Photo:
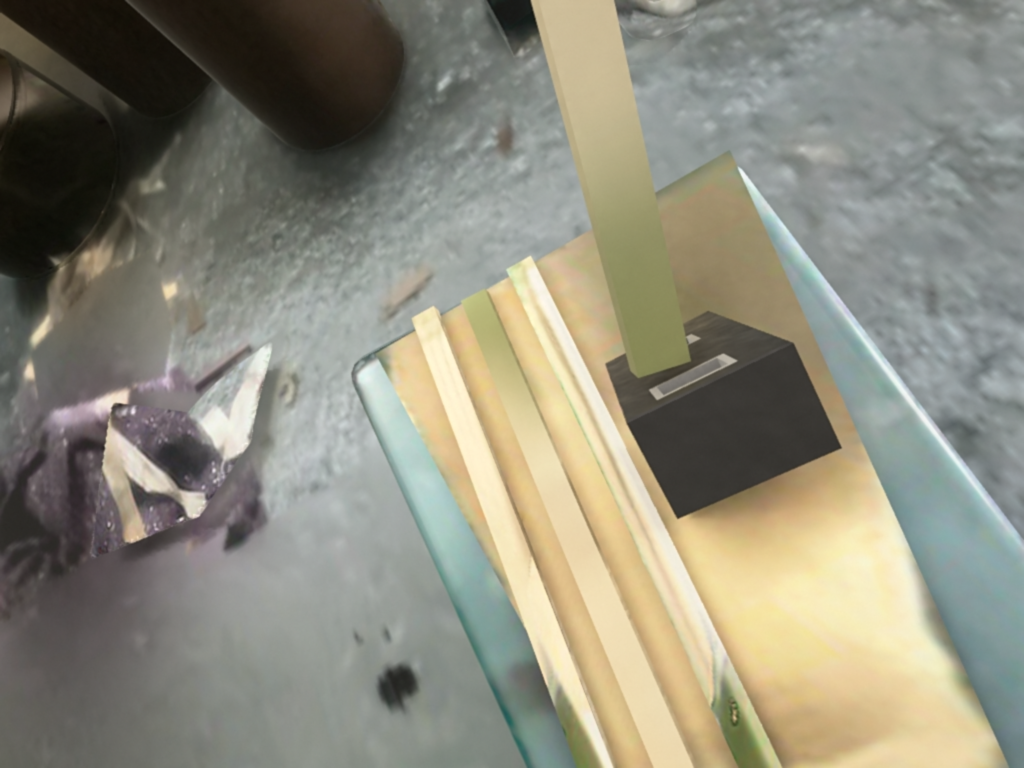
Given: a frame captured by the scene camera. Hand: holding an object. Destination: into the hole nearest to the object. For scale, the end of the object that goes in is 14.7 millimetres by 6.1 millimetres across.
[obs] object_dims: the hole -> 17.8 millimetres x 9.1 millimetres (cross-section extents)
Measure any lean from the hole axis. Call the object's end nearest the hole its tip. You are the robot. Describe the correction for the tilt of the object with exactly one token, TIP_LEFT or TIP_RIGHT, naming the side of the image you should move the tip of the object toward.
TIP_RIGHT
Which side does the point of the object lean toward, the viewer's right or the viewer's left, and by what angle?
The viewer's left, 11.8°
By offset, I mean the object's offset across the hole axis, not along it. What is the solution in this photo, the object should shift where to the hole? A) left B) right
B
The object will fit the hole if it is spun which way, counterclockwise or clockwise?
clockwise
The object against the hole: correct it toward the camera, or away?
toward the camera
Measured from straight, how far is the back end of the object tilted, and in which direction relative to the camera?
12.4°, toward the camera
